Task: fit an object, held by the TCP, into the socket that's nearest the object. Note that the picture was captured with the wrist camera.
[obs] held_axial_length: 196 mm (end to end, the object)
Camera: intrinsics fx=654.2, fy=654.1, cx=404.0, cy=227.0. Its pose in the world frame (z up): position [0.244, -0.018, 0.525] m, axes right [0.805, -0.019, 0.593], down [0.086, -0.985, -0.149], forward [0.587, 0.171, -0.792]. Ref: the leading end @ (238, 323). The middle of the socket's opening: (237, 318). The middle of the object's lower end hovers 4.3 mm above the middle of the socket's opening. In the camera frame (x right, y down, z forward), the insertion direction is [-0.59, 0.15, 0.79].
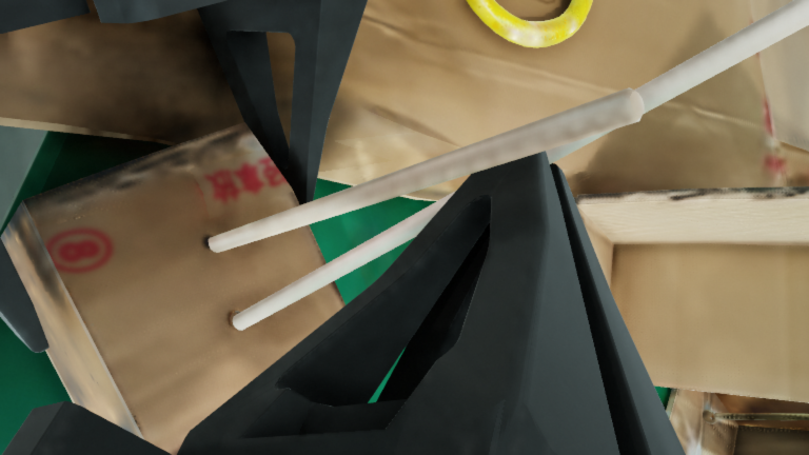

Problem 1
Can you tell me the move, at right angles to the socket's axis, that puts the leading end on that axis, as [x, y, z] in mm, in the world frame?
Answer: [1.5, 1.4, 0.0]
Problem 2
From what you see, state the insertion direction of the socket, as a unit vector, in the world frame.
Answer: [0.00, 0.00, -1.00]
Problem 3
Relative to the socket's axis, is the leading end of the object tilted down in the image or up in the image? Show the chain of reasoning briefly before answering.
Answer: Leading end at (238, 323)
50 mm back along its center line: (359, 256)
If it were straight, that would be at (326, 315)
The difference has a component of 57.9 px up in the image
At about 4.34 px/mm, that's 57.9 / 4.34 = 13.3 mm
Its back end leans asin(13.3 / 50) = 15° that way, so its leading end points down in the image
=> down
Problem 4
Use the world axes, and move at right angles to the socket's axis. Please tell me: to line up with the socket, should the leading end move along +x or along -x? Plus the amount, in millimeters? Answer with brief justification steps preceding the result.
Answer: Move down in the image ≈ -1.2 mm, along [0.09, -1.00, 0.00]
Move farther from the camera ≈ 1.6 mm, along [1.00, 0.09, 0.00]
x: -1.2 × 0.09 + 1.6 × 1.0 = 1.5 mm
=> 1.5 mm +x
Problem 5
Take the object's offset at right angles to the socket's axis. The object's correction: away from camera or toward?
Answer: Away from the camera.
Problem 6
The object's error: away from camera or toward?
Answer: Toward the camera.
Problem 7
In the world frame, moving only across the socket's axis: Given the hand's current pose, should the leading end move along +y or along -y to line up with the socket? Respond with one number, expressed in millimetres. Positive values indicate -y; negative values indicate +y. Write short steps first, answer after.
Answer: Move down in the image ≈ -1.2 mm, along [0.09, -1.00, 0.00]
Move farther from the camera ≈ 1.6 mm, along [1.00, 0.09, 0.00]
y: -1.2 × -1.0 + 1.6 × 0.09 = 1.3 mm
=> -1.3
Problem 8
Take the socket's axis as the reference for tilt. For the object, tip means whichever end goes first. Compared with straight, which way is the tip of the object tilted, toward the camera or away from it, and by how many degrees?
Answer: Toward the camera, 15°
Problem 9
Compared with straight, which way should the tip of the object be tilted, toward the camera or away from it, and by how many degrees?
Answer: Away from the camera, 15°
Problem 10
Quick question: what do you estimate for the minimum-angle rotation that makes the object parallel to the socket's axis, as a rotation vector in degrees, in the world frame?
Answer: [17, -13, 0]
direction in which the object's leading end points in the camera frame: [-0.72, 0.40, 0.56]
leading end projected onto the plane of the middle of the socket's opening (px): (232, 323)
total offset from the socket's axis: 2.0 mm
